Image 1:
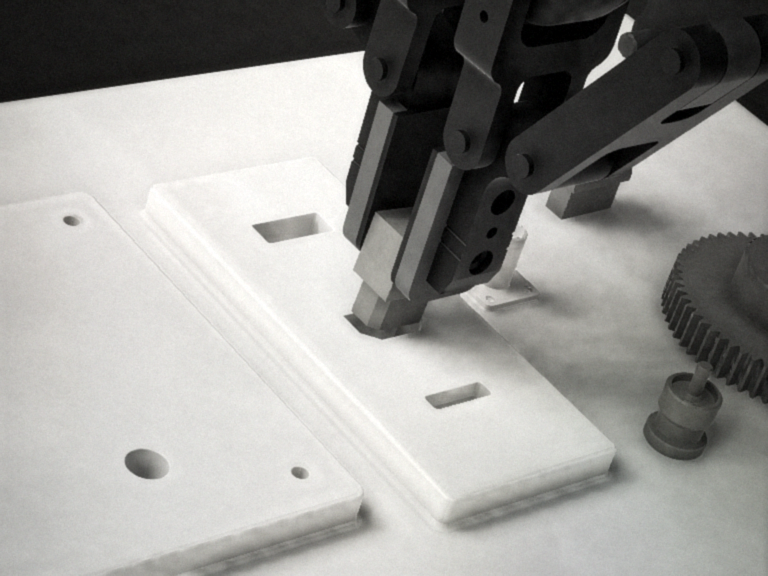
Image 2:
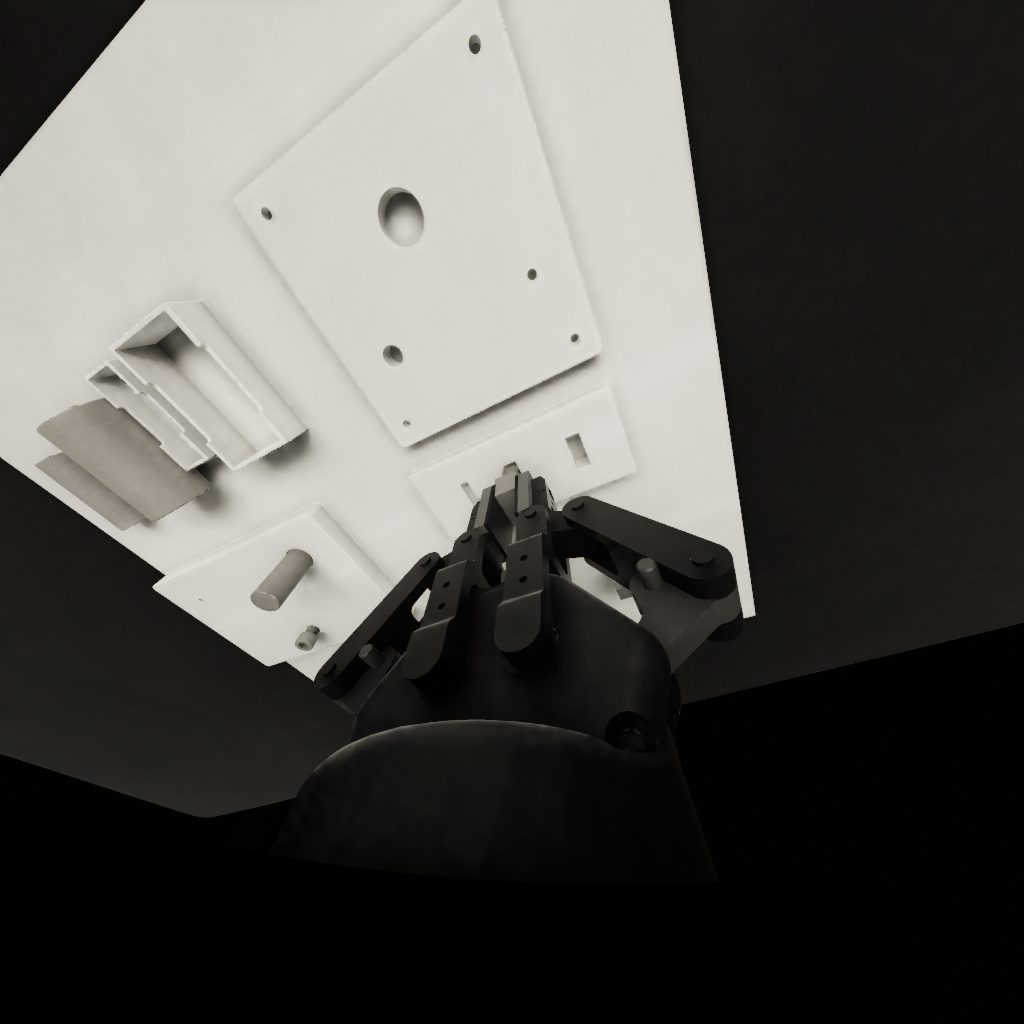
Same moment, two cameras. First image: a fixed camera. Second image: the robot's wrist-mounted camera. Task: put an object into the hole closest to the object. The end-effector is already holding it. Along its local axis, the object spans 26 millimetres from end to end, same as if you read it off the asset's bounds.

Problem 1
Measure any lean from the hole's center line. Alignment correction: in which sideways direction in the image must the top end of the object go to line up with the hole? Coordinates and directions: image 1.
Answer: Left
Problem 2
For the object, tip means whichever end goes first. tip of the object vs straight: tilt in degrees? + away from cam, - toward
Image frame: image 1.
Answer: -3°
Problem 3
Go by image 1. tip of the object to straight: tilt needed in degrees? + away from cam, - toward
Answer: +3°
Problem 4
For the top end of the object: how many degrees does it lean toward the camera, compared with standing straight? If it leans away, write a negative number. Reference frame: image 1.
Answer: -3°
